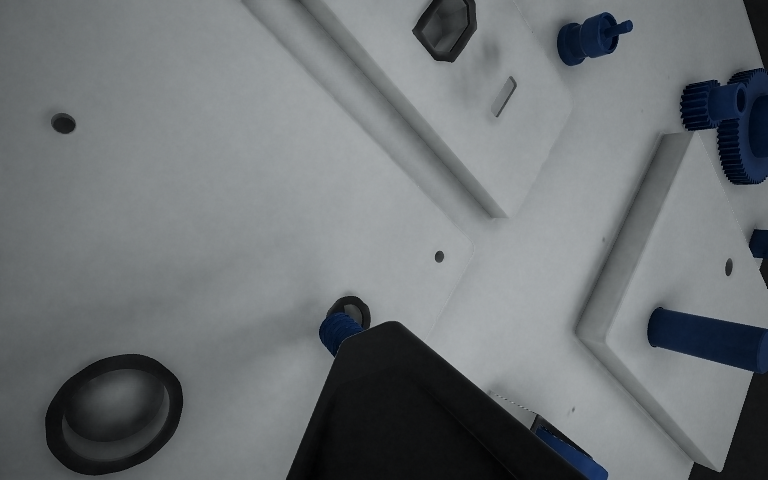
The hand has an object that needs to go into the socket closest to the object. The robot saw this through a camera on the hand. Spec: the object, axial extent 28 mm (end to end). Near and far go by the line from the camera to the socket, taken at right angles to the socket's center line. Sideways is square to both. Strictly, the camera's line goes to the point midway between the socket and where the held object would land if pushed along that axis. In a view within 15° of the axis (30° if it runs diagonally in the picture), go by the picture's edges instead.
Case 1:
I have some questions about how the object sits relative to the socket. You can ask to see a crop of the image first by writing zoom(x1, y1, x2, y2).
zoom(250, 260, 390, 400)
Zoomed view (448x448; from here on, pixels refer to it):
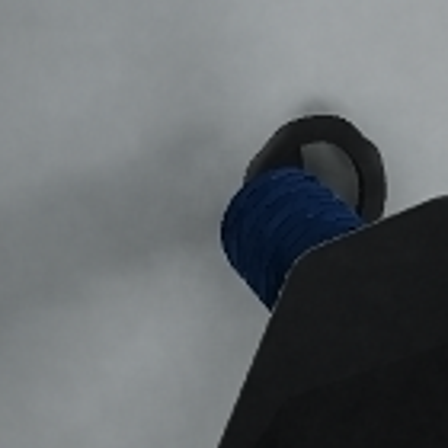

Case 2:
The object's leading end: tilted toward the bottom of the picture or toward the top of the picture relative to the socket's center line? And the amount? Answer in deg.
Up, 8°

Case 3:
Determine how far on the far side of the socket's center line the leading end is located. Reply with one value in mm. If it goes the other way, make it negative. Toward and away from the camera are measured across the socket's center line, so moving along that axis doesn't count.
-7.2

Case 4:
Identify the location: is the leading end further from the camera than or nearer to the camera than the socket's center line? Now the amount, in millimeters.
Nearer, 7.2 mm

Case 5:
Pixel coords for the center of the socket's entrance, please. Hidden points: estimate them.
x=315, y=199

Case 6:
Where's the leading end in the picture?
x=274, y=221

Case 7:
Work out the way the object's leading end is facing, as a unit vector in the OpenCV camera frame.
[-0.46, -0.18, 0.87]

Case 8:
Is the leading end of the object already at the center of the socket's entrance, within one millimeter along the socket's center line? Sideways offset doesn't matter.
No

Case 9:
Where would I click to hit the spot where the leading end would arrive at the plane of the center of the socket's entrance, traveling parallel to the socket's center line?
x=224, y=196
